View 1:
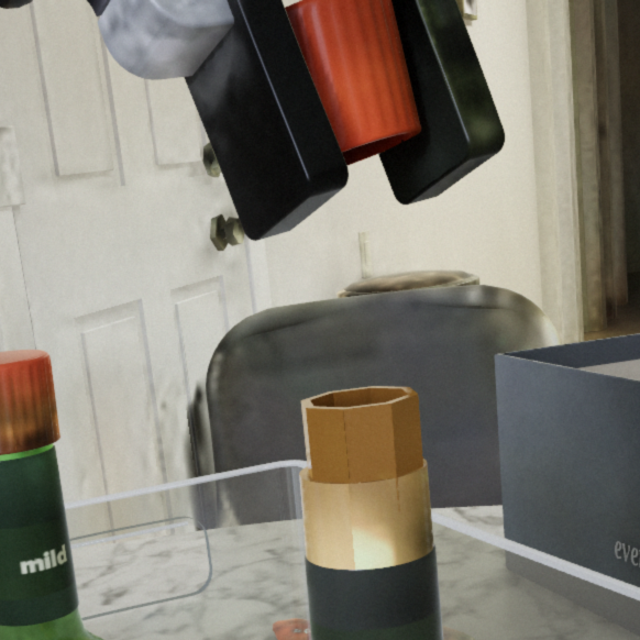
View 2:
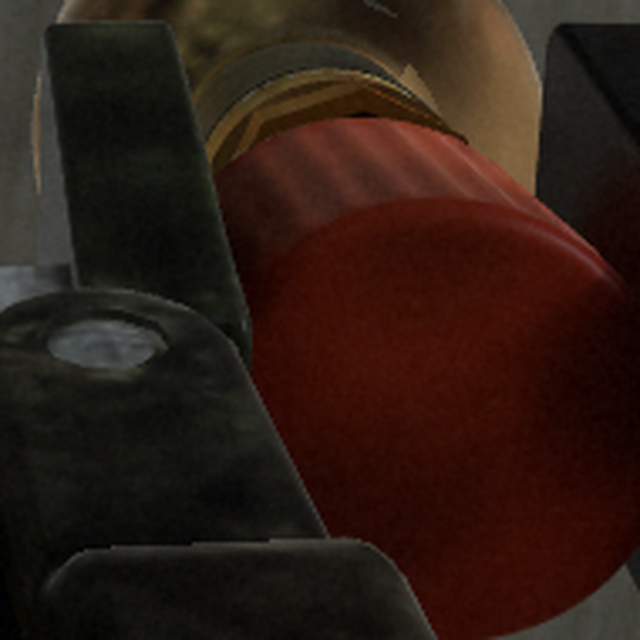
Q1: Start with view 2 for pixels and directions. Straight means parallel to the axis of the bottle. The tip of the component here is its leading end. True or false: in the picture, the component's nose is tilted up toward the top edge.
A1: True
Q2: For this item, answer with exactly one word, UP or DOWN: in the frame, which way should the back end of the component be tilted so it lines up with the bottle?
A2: UP
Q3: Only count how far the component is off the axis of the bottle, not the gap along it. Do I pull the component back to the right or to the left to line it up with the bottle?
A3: right
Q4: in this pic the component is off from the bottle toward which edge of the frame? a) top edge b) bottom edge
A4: b
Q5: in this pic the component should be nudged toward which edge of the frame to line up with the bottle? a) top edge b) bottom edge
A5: a
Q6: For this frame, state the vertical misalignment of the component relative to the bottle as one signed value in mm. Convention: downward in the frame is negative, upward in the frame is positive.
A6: -1 mm
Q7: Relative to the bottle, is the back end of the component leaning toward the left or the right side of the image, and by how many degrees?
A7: Toward the right side, 7 degrees
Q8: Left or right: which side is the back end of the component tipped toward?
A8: Right
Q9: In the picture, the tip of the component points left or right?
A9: left
